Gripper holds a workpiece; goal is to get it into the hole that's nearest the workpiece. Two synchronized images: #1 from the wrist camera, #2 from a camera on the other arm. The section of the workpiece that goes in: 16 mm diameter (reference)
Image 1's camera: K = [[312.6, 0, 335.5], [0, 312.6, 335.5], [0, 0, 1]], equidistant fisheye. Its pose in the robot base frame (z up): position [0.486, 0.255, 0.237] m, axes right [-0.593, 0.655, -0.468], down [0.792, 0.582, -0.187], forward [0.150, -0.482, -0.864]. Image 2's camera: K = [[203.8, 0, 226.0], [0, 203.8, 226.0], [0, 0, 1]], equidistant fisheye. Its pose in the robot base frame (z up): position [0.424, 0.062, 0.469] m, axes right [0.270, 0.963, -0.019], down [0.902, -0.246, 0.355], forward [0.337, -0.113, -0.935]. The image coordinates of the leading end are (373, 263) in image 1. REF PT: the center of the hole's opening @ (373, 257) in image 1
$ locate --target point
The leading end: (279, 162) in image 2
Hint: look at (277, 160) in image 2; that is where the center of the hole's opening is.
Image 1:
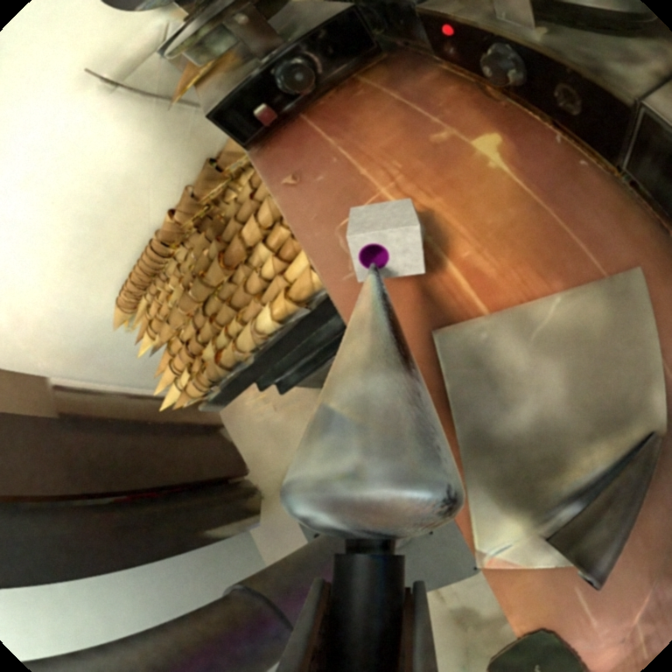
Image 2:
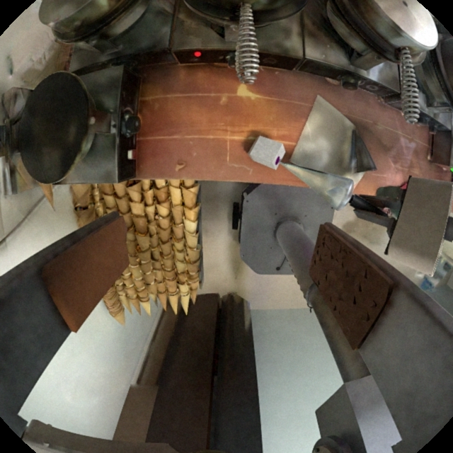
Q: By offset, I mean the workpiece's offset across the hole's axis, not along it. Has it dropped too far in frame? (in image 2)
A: Yes
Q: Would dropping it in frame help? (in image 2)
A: No
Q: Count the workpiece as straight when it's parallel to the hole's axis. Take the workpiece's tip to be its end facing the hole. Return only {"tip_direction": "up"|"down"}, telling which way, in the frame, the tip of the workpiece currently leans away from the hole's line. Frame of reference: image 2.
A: {"tip_direction": "up"}
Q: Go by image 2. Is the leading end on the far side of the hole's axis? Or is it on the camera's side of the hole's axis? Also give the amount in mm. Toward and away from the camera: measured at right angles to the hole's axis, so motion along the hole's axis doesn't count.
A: 2.1 mm to the far side
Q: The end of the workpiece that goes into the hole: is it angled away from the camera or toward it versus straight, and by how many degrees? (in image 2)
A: Toward the camera, 5°
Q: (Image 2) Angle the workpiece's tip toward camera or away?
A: away
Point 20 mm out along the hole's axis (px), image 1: (374, 273)
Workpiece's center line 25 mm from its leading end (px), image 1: (374, 289)
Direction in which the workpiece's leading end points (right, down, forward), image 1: [0.07, -0.76, 0.65]
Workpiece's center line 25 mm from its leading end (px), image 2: (290, 167)
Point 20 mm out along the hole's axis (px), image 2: (286, 164)
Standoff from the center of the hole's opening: 4.1 mm
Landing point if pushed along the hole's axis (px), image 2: (277, 161)
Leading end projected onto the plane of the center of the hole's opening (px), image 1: (373, 260)
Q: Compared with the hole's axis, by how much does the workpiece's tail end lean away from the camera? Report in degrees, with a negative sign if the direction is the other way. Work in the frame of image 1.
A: +5
